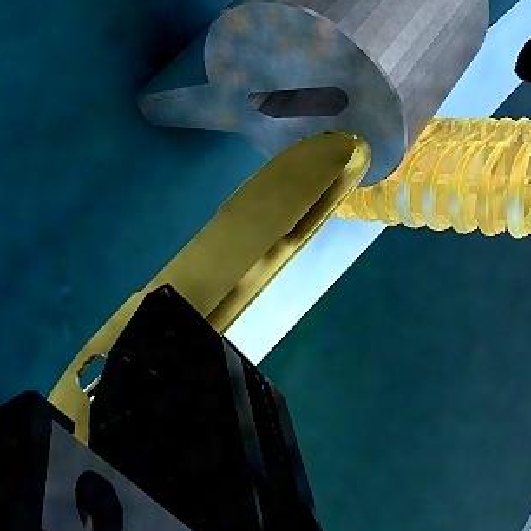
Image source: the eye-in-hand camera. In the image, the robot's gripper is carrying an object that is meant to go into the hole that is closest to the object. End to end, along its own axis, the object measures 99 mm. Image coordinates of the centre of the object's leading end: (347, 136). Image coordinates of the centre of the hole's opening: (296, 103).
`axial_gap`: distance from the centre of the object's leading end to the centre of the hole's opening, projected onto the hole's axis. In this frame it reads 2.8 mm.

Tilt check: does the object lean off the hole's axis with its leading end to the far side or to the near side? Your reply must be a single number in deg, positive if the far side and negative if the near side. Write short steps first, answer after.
If it were straight, the object would be seen about 52° from end-on
It's seen about 63° from end-on
Its tail end leans 63 - 52 = 11° to the far side, so its leading end points to the near side
Answer: -11
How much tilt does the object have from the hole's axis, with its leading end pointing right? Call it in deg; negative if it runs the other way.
4
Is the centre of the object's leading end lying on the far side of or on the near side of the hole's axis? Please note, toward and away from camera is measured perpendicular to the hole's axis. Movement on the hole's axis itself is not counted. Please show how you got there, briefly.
Leading end at (347, 136), hole at (296, 103)
Gap along the axis ≈ 2.8 mm
Pushed straight in, it lands at (353, 129)
Its miss has a component of 14.9 px to the near side
Scale that way ≈ 2.43 px/mm
Offset = 14.9 / 2.43 = 6.1 mm
Answer: Near side
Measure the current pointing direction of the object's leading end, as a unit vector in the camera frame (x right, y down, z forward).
[0.68, -0.68, 0.27]
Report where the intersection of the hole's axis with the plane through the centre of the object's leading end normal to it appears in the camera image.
(291, 110)
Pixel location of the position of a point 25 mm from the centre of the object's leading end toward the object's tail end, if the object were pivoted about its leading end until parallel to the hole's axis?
(294, 203)
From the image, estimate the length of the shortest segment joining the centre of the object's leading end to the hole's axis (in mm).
16.6 mm
